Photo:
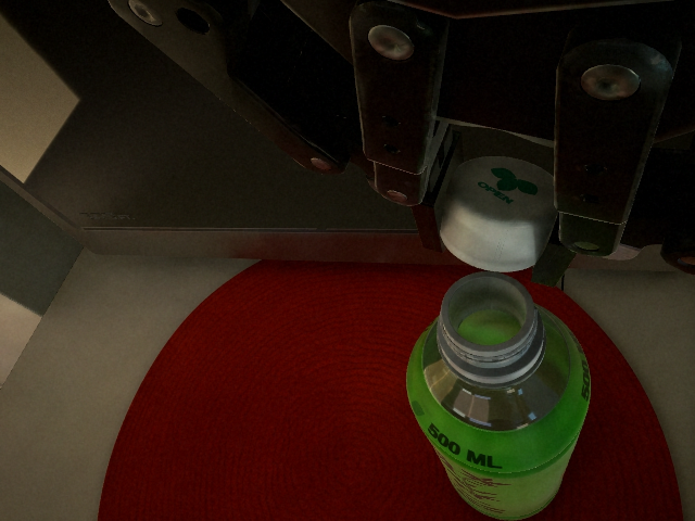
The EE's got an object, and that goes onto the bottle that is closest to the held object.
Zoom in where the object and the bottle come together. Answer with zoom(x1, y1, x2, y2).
zoom(330, 120, 590, 380)
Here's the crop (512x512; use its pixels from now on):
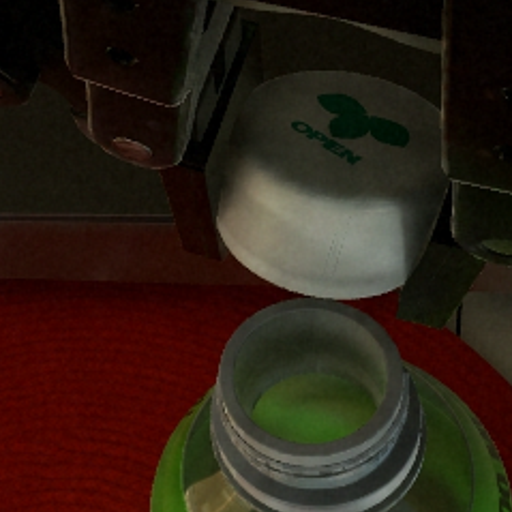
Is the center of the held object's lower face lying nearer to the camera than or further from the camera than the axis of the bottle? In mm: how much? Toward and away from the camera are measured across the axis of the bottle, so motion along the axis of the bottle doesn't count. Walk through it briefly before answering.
Lower end at (320, 228), bottle at (308, 373)
Gap along the axis ≈ 9.8 mm
Pushed straight on, it lands at (322, 264)
Its miss has a component of 106.9 px further from the camera
Scale that way ≈ 6.02 px/mm
Offset = 106.9 / 6.02 = 17.8 mm
So: 17.8 mm further
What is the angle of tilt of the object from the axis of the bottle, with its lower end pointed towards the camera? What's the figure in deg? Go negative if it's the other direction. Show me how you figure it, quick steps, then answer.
Lower end at (320, 228)
10 mm back along its center line: (335, 172)
If it were straight, that would be at (317, 186)
The difference has a component of 14.4 px further from the camera
At about 6.0 px/mm, that's 14.4 / 6.0 = 2.4 mm
Its back end leans asin(2.4 / 10) = 14° that way, so its lower end points nearer to the camera
So: 14
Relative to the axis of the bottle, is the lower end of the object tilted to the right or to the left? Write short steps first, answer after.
Lower end at (320, 228)
10 mm back along its center line: (335, 172)
If it were straight, that would be at (317, 186)
The difference has a component of 18.6 px to the right
At about 7.78 px/mm, that's 18.6 / 7.78 = 2.4 mm
Its back end leans asin(2.4 / 10) = 14° that way, so its lower end points to the left
So: Left
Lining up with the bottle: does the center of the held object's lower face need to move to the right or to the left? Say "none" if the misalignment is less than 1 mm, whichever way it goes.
Left
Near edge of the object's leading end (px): (334, 303)
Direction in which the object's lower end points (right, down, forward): [0.00, 0.71, 0.70]
